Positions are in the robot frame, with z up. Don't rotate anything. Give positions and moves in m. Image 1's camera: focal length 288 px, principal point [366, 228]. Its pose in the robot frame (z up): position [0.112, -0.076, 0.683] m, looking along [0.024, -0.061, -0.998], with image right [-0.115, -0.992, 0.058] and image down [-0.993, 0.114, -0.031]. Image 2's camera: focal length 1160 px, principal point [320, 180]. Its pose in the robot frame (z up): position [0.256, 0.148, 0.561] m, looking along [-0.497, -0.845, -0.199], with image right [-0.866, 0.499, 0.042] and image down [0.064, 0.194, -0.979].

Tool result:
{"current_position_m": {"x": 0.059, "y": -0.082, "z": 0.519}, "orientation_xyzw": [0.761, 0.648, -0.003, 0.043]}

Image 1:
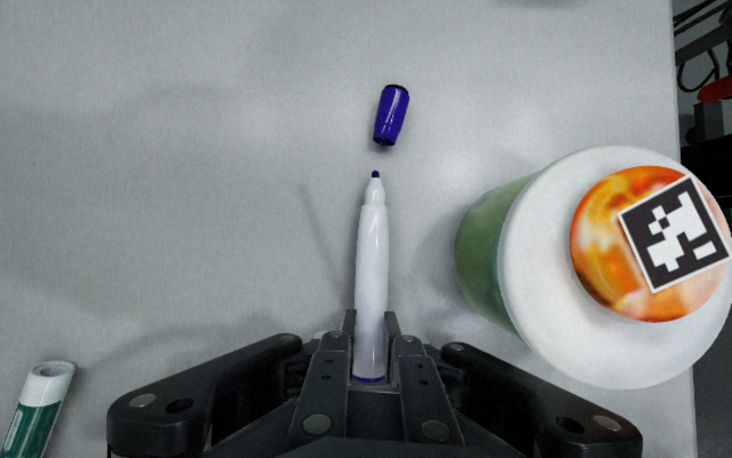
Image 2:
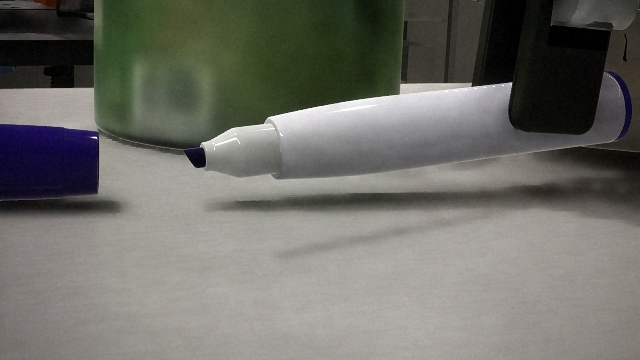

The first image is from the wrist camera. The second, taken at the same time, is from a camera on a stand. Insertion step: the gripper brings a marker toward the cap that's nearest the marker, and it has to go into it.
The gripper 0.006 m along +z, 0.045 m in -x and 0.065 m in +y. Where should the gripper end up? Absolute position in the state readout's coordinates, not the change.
{"x": 0.014, "y": -0.017, "z": 0.525}
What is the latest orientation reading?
[0.761, 0.648, -0.003, 0.043]
